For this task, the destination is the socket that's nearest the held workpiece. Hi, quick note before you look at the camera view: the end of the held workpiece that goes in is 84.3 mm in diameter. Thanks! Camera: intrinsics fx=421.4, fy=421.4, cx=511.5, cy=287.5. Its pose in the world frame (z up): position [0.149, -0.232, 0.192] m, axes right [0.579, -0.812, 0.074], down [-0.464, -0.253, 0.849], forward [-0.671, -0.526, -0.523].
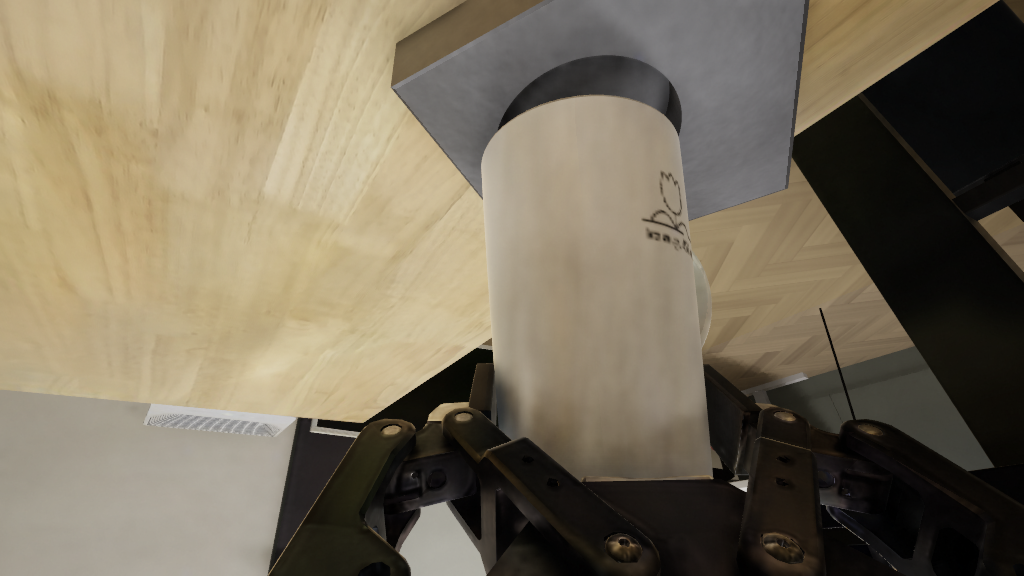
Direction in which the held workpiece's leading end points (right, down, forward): [-0.02, -0.94, 0.33]

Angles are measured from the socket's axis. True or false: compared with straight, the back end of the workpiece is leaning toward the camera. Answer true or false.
false

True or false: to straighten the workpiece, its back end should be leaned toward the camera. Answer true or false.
true
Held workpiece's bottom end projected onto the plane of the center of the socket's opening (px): [570, 137]
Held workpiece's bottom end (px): [576, 166]

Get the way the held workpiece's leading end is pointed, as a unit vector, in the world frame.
[0.20, 0.08, -0.98]
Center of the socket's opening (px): [586, 146]

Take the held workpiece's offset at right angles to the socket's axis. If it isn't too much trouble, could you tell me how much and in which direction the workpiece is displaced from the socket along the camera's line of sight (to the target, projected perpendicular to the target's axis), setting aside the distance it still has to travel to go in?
8.3 mm toward the camera

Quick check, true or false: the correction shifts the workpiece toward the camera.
False

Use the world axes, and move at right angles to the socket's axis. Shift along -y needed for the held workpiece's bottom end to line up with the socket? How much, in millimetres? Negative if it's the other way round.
+10.2
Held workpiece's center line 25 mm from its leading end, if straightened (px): [586, 208]

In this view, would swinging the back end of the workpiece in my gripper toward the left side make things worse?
Yes

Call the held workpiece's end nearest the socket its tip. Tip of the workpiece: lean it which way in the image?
Left
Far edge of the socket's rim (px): [599, 205]
